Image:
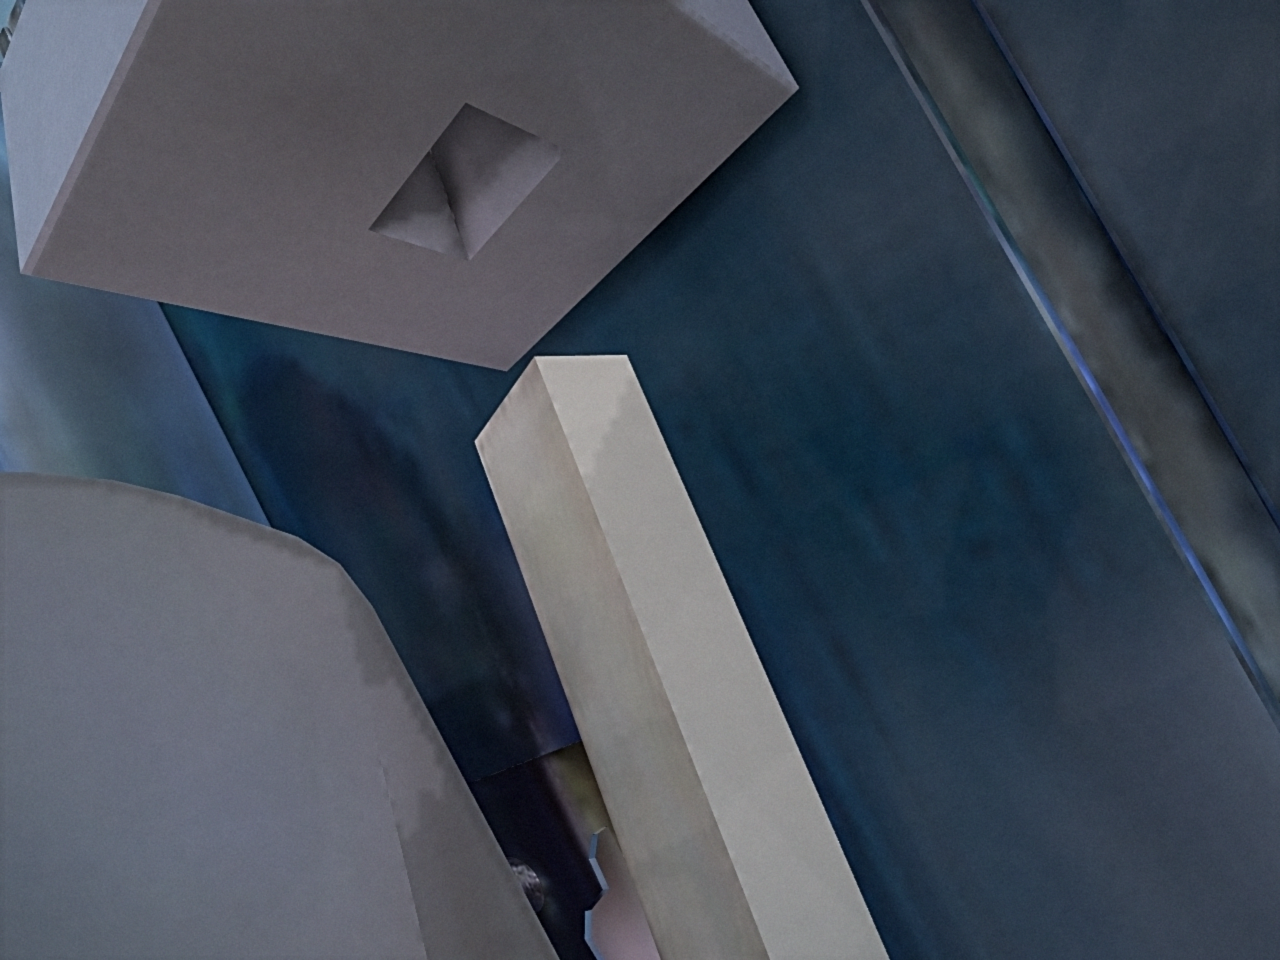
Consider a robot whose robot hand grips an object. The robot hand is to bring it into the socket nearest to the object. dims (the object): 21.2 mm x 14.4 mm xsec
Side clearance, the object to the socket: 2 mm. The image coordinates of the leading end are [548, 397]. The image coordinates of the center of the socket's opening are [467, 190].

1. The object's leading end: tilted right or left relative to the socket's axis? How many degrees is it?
left, 1.1 degrees

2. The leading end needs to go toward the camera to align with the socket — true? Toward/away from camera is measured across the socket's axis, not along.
yes

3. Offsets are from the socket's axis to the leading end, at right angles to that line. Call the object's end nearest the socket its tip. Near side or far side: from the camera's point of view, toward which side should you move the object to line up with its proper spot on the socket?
Near side

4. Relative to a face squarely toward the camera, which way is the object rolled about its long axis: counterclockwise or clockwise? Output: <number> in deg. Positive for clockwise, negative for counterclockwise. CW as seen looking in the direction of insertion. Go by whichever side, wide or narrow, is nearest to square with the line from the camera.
35.4

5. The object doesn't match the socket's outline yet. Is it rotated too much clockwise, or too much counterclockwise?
It's rotated too much counterclockwise.

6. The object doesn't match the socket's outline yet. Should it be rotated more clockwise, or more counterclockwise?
It should be rotated more clockwise.

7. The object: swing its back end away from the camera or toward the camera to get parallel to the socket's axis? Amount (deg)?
toward, 1.3 degrees
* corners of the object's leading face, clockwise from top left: [532, 351], [625, 350], [560, 434], [474, 441]
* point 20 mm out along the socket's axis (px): [507, 298]
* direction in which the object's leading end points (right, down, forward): [-0.36, -0.86, 0.35]
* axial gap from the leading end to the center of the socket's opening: 32.7 mm
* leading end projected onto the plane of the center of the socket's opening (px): [482, 219]
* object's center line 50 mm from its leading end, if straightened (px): [677, 748]
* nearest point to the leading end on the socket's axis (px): [535, 374]
